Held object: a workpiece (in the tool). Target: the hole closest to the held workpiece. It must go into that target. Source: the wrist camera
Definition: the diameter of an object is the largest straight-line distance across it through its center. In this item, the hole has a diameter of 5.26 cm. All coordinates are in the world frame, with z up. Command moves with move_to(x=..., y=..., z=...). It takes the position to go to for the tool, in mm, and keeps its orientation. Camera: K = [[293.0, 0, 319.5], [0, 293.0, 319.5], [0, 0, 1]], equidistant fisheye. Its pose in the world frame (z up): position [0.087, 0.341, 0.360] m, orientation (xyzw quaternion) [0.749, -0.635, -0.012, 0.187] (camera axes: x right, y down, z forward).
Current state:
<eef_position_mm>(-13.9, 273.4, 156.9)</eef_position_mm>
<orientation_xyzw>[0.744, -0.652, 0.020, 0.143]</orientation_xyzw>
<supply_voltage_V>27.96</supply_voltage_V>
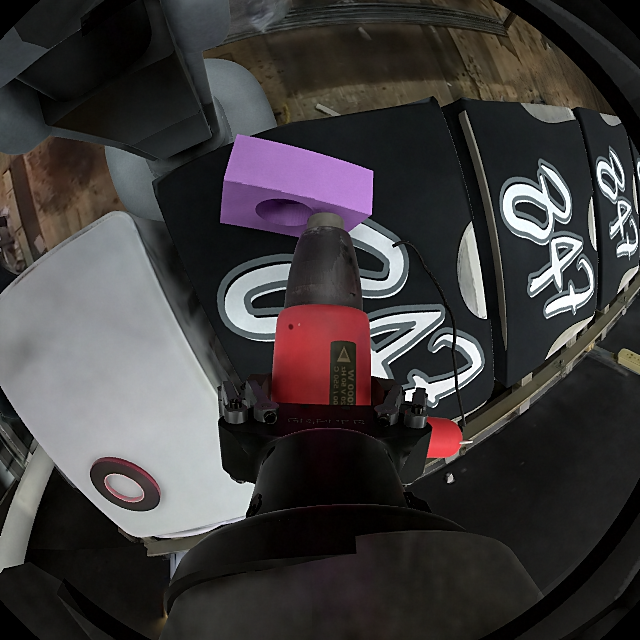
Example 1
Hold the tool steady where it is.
move_to(x=-13.9, y=273.4, z=156.9)
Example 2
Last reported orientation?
[0.744, -0.652, 0.020, 0.143]
